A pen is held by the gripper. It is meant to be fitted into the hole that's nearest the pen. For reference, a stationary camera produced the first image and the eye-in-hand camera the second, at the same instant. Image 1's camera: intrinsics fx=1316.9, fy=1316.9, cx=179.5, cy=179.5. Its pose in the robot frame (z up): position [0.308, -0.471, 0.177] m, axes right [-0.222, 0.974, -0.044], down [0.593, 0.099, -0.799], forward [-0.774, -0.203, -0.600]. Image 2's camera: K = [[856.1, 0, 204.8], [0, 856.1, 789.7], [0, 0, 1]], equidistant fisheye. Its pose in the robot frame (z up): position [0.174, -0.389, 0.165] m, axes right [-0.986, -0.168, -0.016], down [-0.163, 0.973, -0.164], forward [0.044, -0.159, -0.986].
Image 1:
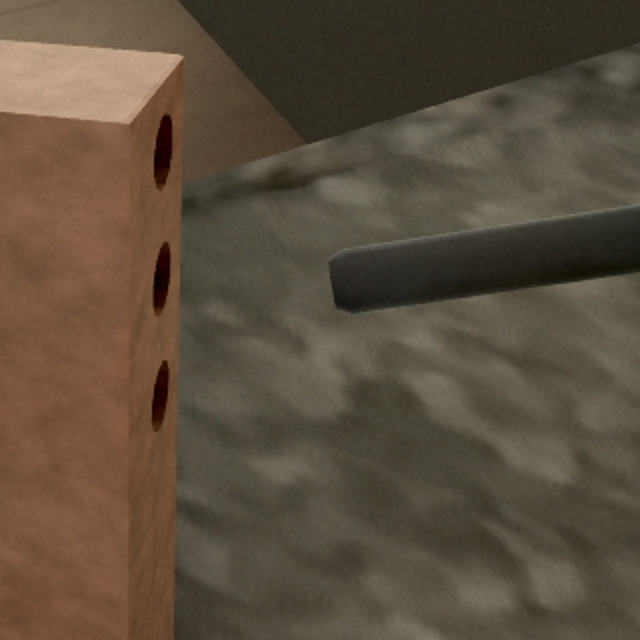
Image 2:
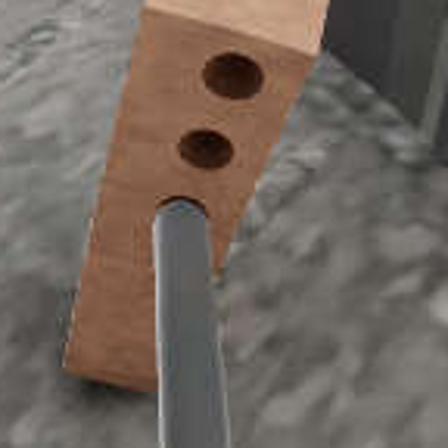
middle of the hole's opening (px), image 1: (162, 278)
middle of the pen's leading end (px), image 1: (331, 284)
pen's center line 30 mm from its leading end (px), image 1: (601, 244)
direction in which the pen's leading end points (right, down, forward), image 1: [-0.98, 0.16, 0.12]
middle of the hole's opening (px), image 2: (205, 150)
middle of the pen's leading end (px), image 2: (180, 216)
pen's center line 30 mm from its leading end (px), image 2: (189, 349)
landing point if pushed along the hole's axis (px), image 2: (204, 138)
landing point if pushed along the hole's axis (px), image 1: (160, 264)

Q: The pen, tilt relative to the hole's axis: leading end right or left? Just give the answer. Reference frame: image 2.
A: left

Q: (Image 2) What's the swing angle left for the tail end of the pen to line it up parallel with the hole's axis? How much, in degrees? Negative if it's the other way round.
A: 10

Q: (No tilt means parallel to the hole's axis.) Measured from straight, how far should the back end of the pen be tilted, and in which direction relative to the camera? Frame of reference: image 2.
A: 12°, away from the camera

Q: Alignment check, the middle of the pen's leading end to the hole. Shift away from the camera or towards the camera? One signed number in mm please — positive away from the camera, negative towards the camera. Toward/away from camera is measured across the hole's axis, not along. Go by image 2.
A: 2.3

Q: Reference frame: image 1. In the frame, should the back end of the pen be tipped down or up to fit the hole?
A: down

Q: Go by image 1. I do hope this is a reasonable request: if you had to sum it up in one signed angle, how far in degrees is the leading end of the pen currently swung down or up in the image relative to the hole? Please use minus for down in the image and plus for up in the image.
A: -15°
